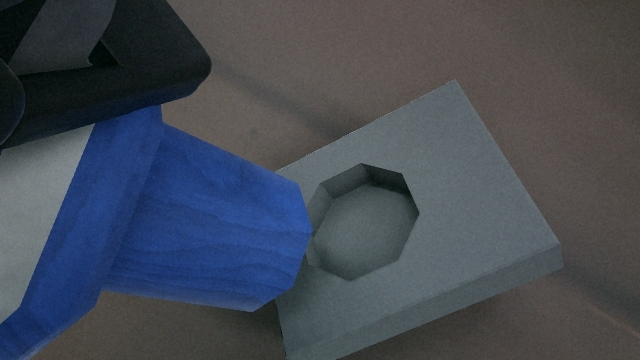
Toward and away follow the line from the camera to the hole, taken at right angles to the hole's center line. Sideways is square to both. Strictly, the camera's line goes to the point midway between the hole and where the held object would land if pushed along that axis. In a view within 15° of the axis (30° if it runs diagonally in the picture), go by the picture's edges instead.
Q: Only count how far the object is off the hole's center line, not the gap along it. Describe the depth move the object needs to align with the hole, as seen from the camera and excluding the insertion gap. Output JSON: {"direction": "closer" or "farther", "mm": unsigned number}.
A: {"direction": "closer", "mm": 5.6}
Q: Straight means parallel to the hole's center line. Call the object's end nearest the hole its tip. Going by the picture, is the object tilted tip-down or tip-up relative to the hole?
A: tip-up
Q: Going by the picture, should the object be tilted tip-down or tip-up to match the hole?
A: tip-down
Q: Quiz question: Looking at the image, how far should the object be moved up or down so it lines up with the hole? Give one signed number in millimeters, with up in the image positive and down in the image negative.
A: +22.1 mm
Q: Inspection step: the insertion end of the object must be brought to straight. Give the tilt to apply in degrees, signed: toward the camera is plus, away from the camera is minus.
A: -4°
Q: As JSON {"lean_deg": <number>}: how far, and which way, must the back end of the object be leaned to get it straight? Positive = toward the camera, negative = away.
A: {"lean_deg": 4}
